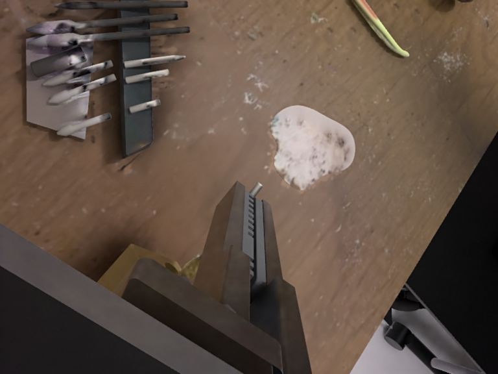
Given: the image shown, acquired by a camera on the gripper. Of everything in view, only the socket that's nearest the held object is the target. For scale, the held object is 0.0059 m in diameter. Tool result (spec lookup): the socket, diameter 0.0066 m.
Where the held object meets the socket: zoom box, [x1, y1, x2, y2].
[120, 220, 220, 320]
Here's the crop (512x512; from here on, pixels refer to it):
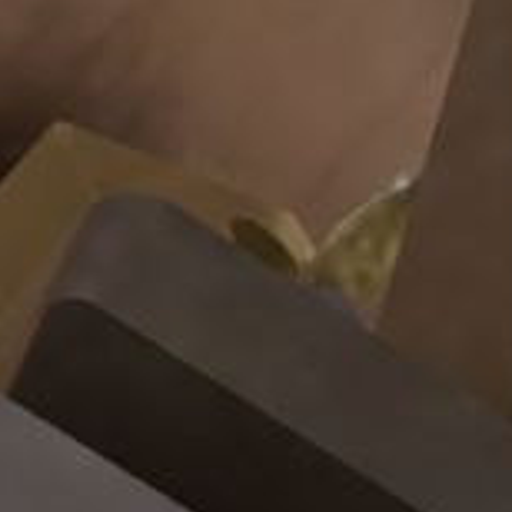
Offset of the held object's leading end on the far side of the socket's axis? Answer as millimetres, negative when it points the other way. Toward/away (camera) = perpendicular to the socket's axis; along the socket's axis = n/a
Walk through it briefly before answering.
Leading end at (326, 303), socket at (265, 249)
Gap along the axis ≈ 1.4 mm
Pushed straight in, it lands at (313, 318)
Its miss has a component of 18.0 px nearer to the camera
Scale that way ≈ 5.05 px/mm
Offset = 18.0 / 5.05 = 3.6 mm
=> -3.6
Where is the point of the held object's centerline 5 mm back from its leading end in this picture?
(367, 250)
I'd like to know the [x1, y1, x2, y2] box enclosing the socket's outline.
[229, 217, 300, 282]
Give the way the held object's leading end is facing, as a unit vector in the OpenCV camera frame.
[-0.60, 0.78, 0.15]
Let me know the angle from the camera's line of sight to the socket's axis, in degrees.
69
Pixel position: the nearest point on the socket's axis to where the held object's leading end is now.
(278, 235)
